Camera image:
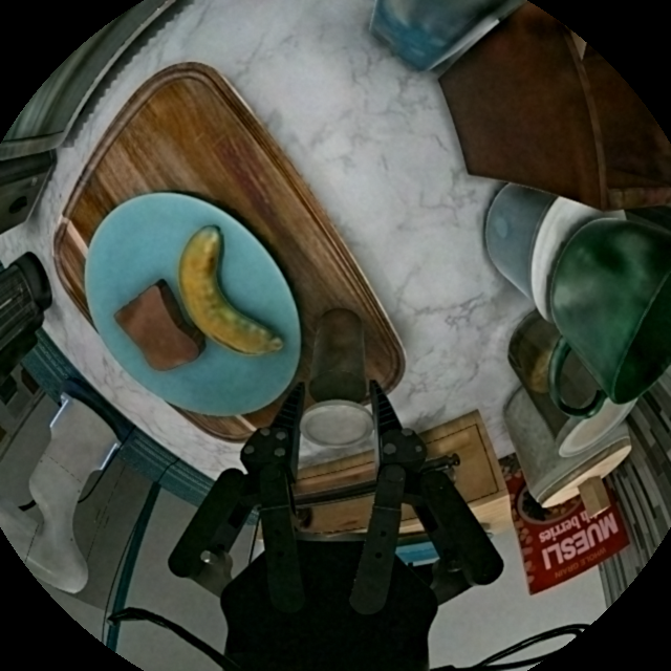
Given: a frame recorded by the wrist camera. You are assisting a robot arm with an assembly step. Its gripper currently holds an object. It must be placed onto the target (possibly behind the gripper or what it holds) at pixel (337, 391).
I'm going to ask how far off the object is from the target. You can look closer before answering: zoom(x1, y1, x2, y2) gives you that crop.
zoom(260, 340, 410, 490)
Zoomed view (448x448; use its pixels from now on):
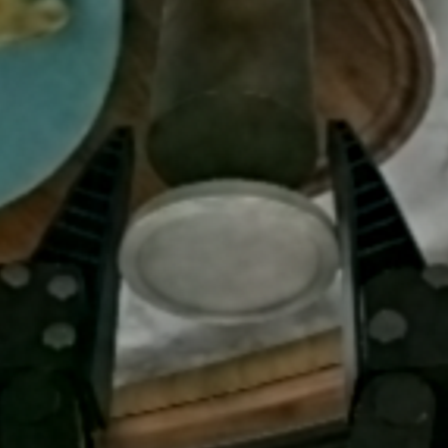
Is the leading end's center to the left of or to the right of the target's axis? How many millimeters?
right, 0.4 mm
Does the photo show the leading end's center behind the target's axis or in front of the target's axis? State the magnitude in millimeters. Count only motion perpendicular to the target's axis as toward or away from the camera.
in front, 4.6 mm
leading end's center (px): (230, 248)
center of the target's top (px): (231, 155)
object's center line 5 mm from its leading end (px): (229, 269)
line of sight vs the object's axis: 54°
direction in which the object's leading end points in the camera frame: [0.01, -0.58, 0.82]
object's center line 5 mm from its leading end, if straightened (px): (229, 269)
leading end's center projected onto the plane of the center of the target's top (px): (233, 141)
